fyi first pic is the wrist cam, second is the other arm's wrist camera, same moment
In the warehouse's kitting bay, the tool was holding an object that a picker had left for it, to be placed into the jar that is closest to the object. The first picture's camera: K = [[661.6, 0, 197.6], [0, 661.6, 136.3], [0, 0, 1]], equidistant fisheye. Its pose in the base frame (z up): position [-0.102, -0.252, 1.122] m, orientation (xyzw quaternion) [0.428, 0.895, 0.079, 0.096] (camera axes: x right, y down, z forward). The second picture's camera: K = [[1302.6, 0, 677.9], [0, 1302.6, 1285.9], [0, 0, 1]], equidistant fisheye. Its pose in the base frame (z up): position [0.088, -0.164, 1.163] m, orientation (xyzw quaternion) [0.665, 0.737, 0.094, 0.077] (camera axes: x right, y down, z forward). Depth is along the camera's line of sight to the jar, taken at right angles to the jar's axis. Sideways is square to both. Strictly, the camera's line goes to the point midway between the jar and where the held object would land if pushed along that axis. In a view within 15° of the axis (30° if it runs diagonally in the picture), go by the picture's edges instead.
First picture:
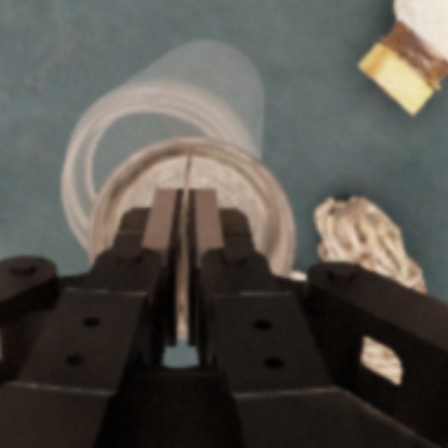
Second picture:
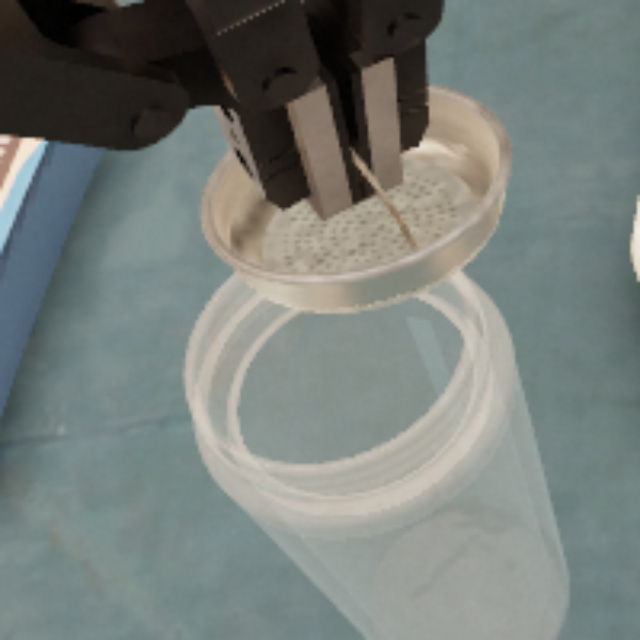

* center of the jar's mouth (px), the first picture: [150, 197]
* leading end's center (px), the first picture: [191, 229]
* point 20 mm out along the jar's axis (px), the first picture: [137, 219]
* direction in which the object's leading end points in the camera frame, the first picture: [-0.01, -0.07, 1.00]
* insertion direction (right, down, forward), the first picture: [0.10, -0.22, 0.97]
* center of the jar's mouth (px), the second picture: [326, 342]
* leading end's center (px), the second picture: [369, 229]
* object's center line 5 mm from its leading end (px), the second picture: [364, 211]
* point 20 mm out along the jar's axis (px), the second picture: [300, 295]
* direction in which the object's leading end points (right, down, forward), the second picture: [-0.02, -0.05, 1.00]
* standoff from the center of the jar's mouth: 27.0 mm
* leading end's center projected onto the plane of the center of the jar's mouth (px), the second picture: [397, 297]
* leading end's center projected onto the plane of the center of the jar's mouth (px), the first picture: [201, 198]
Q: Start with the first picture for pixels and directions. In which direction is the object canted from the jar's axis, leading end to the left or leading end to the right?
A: left
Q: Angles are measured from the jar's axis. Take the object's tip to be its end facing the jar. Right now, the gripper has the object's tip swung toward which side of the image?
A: Left
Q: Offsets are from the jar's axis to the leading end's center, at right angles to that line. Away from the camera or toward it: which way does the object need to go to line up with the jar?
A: away
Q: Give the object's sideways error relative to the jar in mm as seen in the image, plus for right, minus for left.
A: +14.6 mm
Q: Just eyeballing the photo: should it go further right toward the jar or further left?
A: It should go further left.
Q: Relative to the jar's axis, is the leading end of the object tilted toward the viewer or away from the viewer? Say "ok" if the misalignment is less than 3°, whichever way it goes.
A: away
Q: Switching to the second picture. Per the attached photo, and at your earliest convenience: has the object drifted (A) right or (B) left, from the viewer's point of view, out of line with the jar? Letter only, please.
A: A
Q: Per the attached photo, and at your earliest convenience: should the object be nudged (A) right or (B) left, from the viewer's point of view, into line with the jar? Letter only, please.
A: B
